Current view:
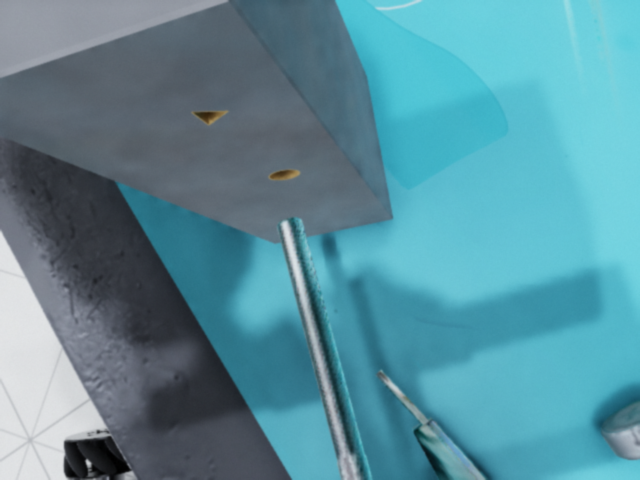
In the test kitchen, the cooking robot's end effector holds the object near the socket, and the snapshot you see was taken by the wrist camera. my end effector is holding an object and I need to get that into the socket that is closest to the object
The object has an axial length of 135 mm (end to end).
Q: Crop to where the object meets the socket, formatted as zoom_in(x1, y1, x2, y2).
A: zoom_in(190, 110, 430, 350)
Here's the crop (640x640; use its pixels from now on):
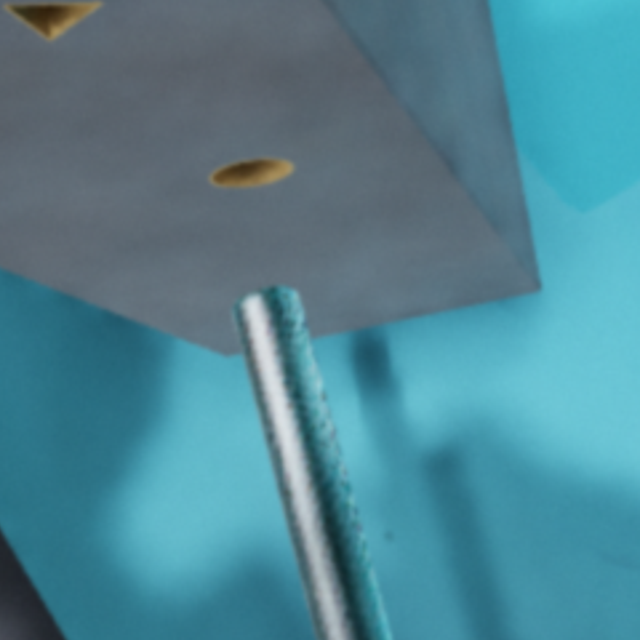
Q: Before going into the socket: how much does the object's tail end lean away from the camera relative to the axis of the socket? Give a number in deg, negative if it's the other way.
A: -1
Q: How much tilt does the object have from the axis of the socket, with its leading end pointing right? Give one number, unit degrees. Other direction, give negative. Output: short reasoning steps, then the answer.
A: Leading end at [263, 295]
20 mm back along its center line: [330, 551]
If it were straight, that would be at [301, 558]
The difference has a component of 29.5 px right
At about 13.67 px/mm, that's 29.5 / 13.67 = 2.2 mm
Its tail end leans asin(2.2 / 20) = 6° that way, so its leading end points left
Final answer: -6
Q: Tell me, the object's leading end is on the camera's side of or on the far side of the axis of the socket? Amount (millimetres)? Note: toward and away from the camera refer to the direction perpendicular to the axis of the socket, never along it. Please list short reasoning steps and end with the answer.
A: Leading end at [263, 295], socket at [251, 173]
Gap along the axis ≈ 10.9 mm
Pushed straight in, it lands at [243, 160]
Its miss has a component of 14.1 px towards the camera
Scale that way ≈ 4.14 px/mm
Offset = 14.1 / 4.14 = 3.4 mm
Final answer: Camera's side, 3.4 mm
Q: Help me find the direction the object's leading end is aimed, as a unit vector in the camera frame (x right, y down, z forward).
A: [-0.26, -0.94, 0.21]
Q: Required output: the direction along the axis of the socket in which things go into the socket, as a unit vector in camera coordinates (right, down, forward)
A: [-0.15, -0.97, 0.19]
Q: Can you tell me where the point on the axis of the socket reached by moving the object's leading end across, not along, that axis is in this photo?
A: [270, 304]
